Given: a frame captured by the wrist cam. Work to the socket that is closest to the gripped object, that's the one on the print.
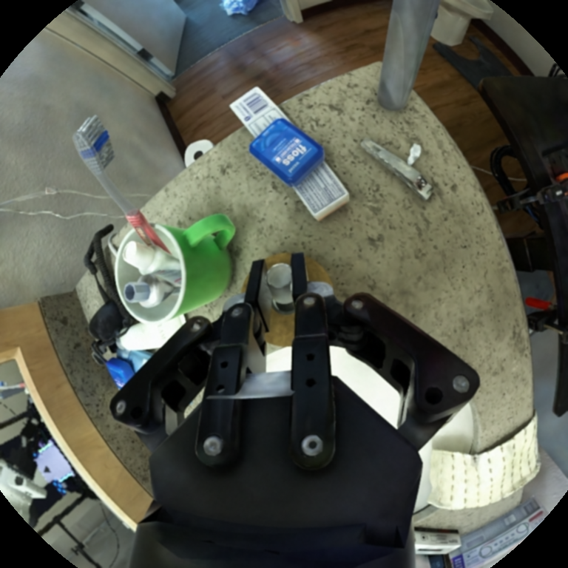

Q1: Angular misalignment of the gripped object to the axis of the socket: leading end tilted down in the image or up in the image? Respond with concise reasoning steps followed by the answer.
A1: Leading end at [285, 290]
10 mm back along its center line: [282, 283]
If it were straight, that would be at [283, 287]
The difference has a component of 4.1 px up in the image
At about 1.75 px/mm, that's 4.1 / 1.75 = 2.3 mm
Its rear end leans asin(2.3 / 10) = 13° that way, so its leading end points down in the image
=> Down
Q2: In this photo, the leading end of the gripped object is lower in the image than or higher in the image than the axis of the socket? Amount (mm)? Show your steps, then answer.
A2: Leading end at [285, 290], socket at [286, 298]
Gap along the axis ≈ 28.8 mm
Pushed straight in, it lands at [290, 297]
Its miss has a component of 0.8 px up in the image
Scale that way ≈ 1.38 px/mm
Offset = 0.8 / 1.38 = 0.6 mm
=> Higher, 0.6 mm
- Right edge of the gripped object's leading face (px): [300, 289]
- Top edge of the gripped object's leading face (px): [286, 276]
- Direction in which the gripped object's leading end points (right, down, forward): [0.18, 0.43, 0.89]
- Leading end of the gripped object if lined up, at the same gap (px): [280, 291]
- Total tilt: 14 deg
